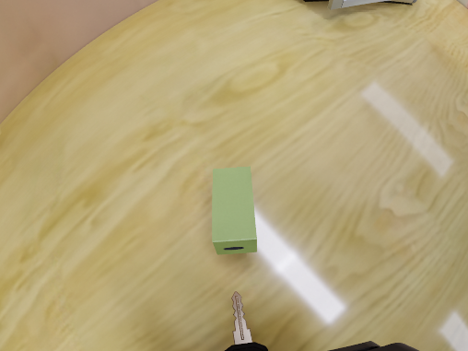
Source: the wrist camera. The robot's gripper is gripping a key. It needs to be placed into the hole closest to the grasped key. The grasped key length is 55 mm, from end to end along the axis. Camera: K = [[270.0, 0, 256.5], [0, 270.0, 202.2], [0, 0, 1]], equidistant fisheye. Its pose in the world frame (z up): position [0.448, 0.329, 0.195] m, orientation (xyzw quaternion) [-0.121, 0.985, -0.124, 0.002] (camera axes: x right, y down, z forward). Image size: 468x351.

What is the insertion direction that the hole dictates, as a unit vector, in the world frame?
[0.30, -0.90, -0.32]
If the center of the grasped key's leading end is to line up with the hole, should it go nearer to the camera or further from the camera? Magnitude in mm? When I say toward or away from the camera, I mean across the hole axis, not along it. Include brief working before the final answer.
Leading end at (235, 291), hole at (233, 248)
Gap along the axis ≈ 22.8 mm
Pushed straight in, it lands at (233, 246)
Its miss has a component of 1.7 px nearer to the camera
Scale that way ≈ 0.79 px/mm
Offset = 1.7 / 0.79 = 2.2 mm
Answer: further, 2.2 mm
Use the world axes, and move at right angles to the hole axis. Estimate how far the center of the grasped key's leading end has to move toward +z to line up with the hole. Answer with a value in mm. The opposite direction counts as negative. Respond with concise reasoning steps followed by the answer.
Move to the right ≈ 0.1 mm, along [-0.95, -0.30, -0.06]
Move further from the camera ≈ 2.1 mm, along [-0.04, 0.32, -0.95]
z: 0.1 × -0.06 + 2.1 × -0.95 = -2.0 mm
Answer: -2.0
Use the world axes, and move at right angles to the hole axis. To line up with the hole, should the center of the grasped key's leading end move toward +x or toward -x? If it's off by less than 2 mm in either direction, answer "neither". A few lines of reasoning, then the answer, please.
Move to the right ≈ 0.1 mm, along [-0.95, -0.30, -0.06]
Move further from the camera ≈ 2.1 mm, along [-0.04, 0.32, -0.95]
x: 0.1 × -0.95 + 2.1 × -0.04 = -0.2 mm
Answer: neither
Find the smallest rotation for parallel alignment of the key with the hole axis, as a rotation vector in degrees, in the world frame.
[1, 2, -4]
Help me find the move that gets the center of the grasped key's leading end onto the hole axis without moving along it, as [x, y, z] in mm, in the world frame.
[-0.2, 0.6, -2.0]
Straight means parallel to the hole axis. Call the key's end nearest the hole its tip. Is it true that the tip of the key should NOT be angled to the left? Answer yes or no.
yes
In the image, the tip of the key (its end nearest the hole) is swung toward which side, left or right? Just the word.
left
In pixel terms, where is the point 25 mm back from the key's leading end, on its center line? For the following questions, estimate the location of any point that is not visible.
(243, 344)
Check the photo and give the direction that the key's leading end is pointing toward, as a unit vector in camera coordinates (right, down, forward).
[-0.16, -0.85, 0.50]
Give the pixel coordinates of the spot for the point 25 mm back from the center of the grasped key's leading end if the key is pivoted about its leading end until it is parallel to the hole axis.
(239, 344)
